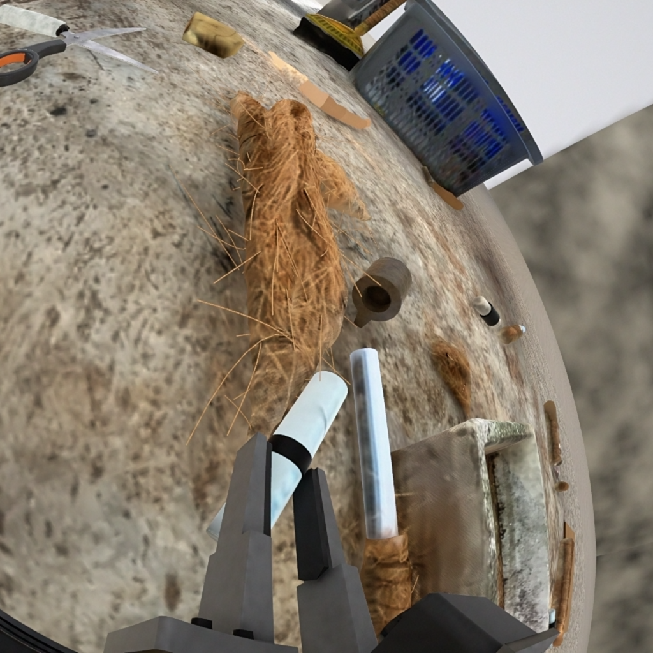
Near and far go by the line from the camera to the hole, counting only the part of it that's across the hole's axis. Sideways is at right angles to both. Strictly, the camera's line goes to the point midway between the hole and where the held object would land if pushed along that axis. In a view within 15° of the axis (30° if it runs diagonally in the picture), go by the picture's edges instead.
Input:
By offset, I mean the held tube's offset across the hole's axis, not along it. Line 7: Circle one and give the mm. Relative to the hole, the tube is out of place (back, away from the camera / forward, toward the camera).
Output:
Back, away from the camera, 2.0 mm
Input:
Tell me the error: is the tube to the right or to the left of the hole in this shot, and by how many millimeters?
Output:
To the right, 4.7 millimeters
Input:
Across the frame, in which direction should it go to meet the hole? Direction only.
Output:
left
